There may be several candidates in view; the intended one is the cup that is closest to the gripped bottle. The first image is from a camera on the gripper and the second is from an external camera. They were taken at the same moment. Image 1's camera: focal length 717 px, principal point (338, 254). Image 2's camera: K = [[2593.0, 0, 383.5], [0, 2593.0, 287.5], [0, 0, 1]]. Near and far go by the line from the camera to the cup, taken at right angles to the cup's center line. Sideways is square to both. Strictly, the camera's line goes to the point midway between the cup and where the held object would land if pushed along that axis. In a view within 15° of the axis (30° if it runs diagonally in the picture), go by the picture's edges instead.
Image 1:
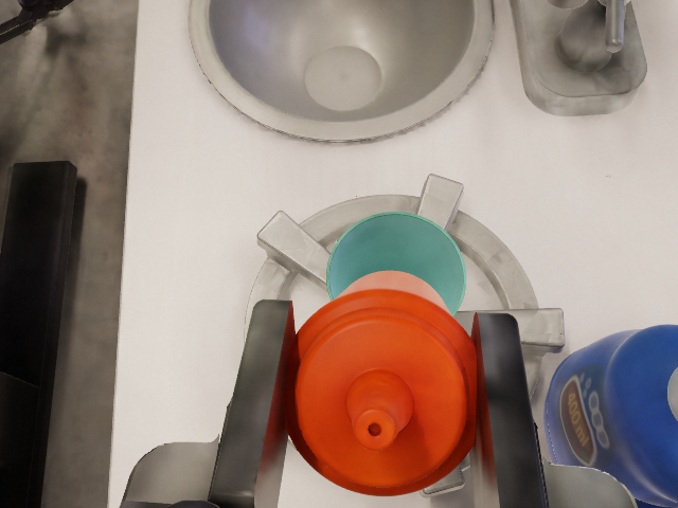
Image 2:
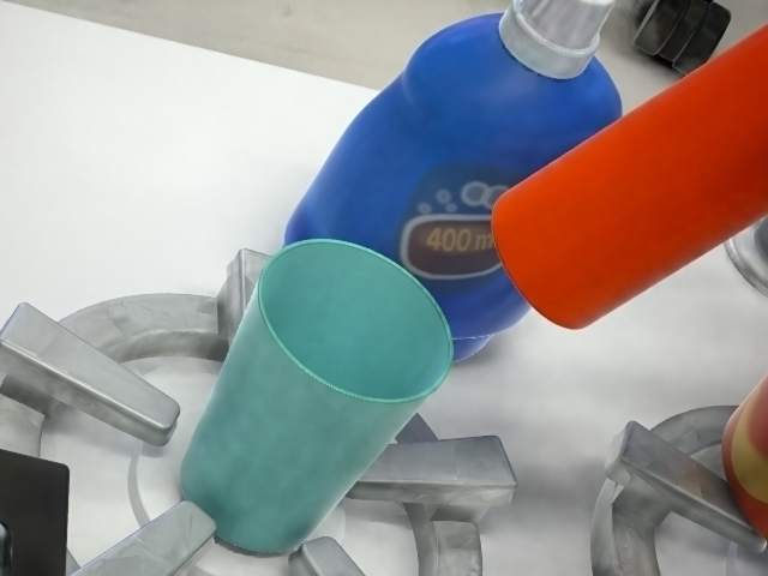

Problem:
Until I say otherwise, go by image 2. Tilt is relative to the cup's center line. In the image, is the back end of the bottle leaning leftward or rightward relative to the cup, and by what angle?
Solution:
Rightward, 21.2°
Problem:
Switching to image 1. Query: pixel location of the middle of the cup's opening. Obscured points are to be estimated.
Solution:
(396, 275)
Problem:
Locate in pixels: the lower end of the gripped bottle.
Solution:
(389, 331)
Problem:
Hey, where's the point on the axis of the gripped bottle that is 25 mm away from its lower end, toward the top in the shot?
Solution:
(388, 343)
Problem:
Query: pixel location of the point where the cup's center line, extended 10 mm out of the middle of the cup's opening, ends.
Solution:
(397, 265)
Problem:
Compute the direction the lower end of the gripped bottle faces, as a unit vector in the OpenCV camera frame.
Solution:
[0.09, -0.01, 1.00]
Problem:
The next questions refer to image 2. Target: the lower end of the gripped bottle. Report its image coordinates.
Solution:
(541, 262)
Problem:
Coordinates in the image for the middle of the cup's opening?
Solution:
(356, 319)
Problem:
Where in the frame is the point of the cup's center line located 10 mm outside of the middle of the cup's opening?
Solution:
(374, 290)
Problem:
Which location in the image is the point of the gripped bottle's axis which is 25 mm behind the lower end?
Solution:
(627, 208)
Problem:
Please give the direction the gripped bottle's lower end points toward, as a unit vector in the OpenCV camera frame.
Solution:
[-0.72, 0.47, 0.52]
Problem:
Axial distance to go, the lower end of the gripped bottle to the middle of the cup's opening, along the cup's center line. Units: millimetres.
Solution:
35.0 mm
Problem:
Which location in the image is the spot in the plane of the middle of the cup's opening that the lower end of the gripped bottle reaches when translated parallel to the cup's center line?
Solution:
(475, 361)
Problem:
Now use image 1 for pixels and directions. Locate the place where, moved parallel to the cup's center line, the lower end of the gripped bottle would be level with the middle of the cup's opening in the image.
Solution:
(385, 359)
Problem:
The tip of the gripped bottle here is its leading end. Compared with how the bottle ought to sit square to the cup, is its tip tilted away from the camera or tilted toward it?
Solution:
Away from the camera
